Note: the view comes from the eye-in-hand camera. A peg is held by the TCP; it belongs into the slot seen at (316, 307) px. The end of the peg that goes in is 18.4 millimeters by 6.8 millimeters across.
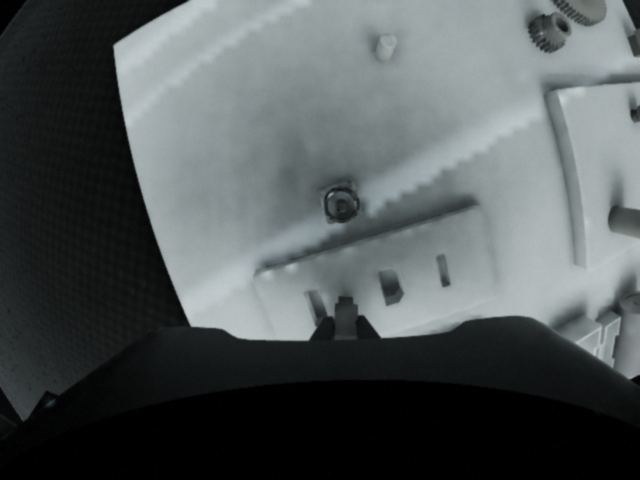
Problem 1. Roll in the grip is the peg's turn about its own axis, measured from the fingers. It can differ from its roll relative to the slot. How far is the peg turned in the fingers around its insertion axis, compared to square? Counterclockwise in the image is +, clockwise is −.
-6°

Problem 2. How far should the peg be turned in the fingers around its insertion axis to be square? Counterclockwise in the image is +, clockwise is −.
6°

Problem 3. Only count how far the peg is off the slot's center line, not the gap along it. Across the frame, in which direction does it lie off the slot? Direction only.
right

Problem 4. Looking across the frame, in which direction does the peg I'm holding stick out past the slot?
To the right.

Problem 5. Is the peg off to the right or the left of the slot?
It's off to the right.

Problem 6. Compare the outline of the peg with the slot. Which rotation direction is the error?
Clockwise

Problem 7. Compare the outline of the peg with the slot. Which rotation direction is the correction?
Counterclockwise

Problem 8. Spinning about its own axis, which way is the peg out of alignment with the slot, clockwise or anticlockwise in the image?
It's out clockwise.

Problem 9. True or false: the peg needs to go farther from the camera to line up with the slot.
False

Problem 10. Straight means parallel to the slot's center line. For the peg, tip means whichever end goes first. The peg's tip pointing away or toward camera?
toward

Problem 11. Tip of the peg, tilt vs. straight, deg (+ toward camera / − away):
7°

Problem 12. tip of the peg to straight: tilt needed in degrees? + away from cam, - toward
+7°
